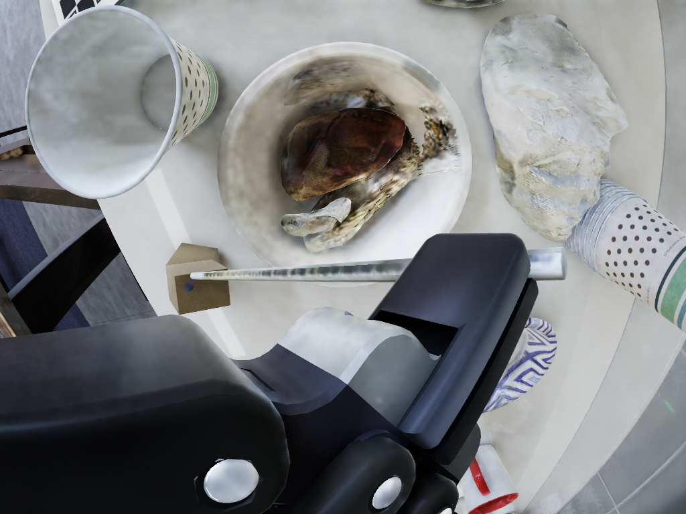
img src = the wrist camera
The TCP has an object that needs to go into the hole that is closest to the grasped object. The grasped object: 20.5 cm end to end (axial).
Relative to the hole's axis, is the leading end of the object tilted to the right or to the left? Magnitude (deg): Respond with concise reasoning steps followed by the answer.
Leading end at x=193, y=275
50 mm back along its center line: x=219, y=275
If it were straight, that would be at x=215, y=295
The difference has a component of 5.9 px to the right
At about 1.82 px/mm, that's 5.9 / 1.82 = 3.2 mm
Its tail end leans asin(3.2 / 50) = 4° that way, so its leading end points to the left
Answer: 4° left

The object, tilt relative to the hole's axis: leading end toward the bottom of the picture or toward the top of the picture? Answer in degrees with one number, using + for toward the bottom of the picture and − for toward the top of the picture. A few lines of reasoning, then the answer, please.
Leading end at x=193, y=275
50 mm back along its center line: x=219, y=275
If it were straight, that would be at x=215, y=295
The difference has a component of 18.8 px toward the top of the picture
At about 1.87 px/mm, that's 18.8 / 1.87 = 10.1 mm
Its tail end leans asin(10.1 / 50) = 12° that way, so its leading end points toward the bottom of the picture
Answer: +12

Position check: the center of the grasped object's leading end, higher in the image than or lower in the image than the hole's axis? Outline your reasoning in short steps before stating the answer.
Leading end at x=193, y=275, hole at x=188, y=286
Gap along the axis ≈ 3.0 mm
Pushed straight in, it lands at x=192, y=274
Its miss has a component of 11.1 px toward the top of the picture
Scale that way ≈ 1.48 px/mm
Offset = 11.1 / 1.48 = 7.5 mm
Answer: Higher

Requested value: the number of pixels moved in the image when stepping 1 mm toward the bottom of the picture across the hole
1.5

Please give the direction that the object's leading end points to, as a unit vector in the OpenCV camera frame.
[-0.66, 0.05, 0.75]

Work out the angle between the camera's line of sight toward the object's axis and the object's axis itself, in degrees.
16
